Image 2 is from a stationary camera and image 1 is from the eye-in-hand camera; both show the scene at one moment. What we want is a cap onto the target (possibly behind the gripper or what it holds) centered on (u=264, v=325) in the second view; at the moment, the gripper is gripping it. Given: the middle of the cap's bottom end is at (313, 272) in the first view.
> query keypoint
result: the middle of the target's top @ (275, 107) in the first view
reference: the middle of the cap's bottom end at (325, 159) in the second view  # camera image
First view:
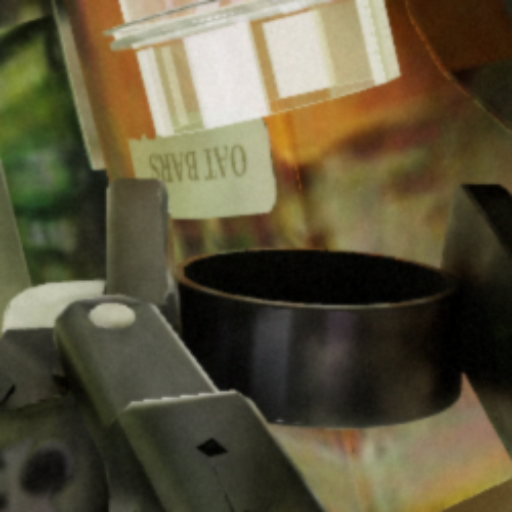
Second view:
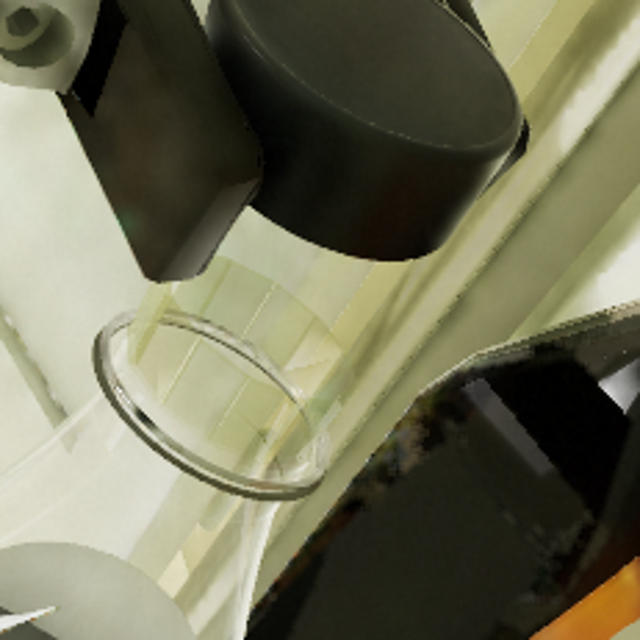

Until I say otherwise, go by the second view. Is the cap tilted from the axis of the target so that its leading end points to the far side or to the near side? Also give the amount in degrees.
13.1 degrees to the far side
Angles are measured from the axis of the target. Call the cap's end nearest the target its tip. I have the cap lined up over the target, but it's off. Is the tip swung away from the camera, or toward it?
Away from the camera.
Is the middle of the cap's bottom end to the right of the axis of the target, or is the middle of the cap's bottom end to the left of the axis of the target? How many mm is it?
4 mm left
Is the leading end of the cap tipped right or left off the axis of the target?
right
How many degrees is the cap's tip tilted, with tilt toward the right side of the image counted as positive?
4.8°
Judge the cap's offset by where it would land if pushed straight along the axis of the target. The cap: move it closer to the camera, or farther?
Closer
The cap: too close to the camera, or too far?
Too far
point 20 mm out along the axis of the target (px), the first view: (307, 249)
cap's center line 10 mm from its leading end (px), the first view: (311, 344)
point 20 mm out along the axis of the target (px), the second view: (340, 200)
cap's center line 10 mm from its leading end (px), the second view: (360, 84)
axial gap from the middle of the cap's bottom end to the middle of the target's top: 22 mm
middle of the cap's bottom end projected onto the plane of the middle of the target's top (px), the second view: (242, 301)
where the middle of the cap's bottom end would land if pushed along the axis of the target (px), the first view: (277, 109)
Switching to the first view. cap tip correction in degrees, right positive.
-13.9
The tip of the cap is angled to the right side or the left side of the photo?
It is angled to the right side.
